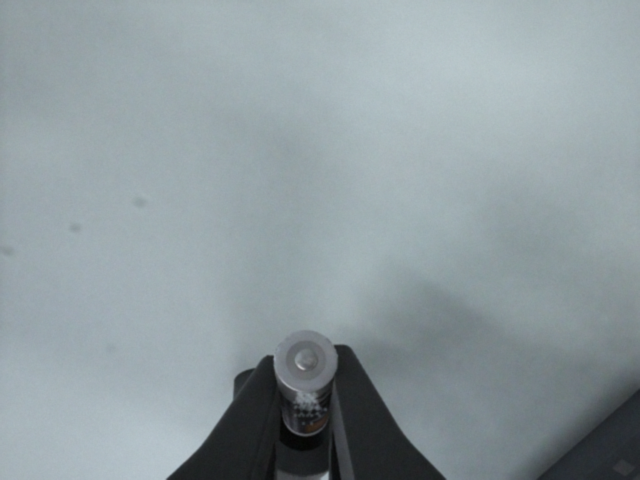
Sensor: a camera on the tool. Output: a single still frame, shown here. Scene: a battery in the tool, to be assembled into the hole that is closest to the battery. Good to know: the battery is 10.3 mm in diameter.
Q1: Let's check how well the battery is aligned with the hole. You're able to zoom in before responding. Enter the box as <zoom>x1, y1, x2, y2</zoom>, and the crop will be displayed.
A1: <zoom>230, 330, 380, 480</zoom>
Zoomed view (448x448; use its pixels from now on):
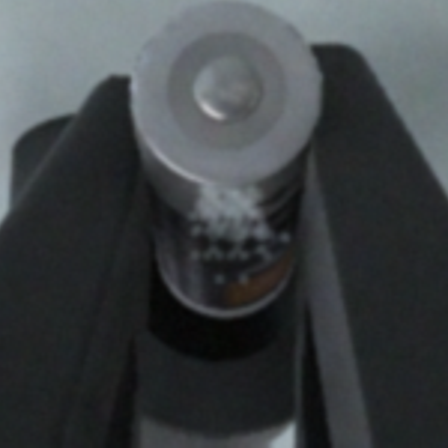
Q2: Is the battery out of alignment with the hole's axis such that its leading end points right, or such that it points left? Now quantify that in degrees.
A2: 11 deg right
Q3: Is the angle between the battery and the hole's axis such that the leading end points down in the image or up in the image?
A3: up
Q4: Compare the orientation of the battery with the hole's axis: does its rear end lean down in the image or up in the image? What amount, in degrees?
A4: 5 deg down
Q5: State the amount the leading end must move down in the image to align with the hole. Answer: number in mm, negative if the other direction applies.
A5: 0.1
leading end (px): (226, 247)
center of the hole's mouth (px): (215, 259)
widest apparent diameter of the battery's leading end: 142 px
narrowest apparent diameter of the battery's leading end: 137 px
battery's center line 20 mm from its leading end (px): (226, 187)
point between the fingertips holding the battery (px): (227, 134)
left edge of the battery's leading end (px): (157, 245)
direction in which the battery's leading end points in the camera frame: [-0.02, 0.45, 0.89]
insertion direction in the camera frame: [-0.22, 0.51, 0.83]
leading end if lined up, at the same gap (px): (222, 249)
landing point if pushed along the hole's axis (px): (219, 257)
